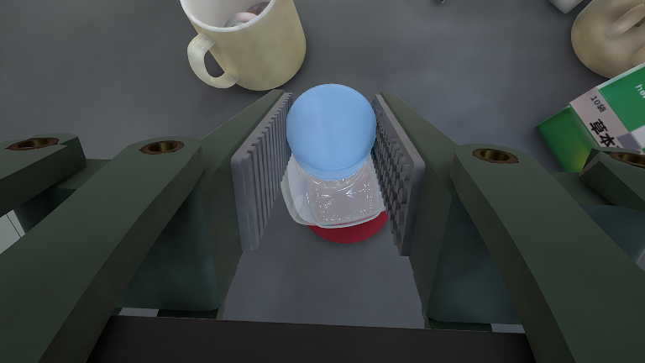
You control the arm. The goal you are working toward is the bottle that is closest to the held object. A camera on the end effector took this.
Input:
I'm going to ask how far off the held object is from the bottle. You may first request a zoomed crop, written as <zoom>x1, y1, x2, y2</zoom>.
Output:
<zoom>260, 70, 390, 200</zoom>
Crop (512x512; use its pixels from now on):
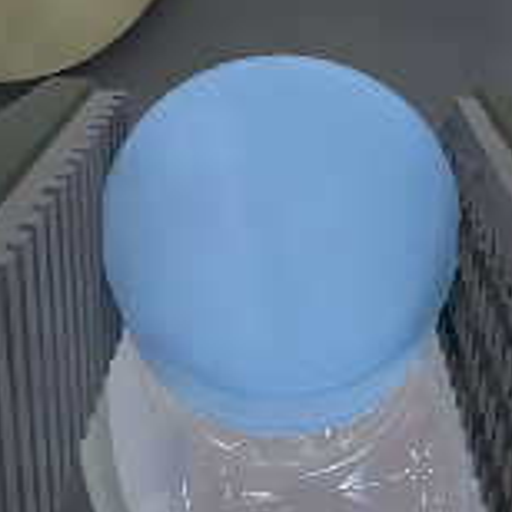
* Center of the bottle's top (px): (284, 335)
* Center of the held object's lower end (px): (280, 283)
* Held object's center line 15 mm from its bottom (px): (280, 233)
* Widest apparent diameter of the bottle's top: 306 px
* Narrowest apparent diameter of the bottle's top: 288 px
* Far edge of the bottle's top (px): (246, 196)
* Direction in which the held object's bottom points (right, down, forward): [0.03, 0.16, 0.99]
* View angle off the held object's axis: 17 degrees
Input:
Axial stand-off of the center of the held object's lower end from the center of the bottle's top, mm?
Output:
Can't tell exactly when looking along the axis: roughly 2 to 16 mm. A side view would help.
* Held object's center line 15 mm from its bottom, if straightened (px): (267, 233)
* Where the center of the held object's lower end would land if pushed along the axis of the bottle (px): (289, 319)
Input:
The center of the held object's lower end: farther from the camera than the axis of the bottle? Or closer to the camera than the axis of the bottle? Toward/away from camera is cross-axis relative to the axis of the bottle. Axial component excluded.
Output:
Farther
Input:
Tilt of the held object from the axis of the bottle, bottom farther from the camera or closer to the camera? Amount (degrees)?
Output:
Farther, 1 degree
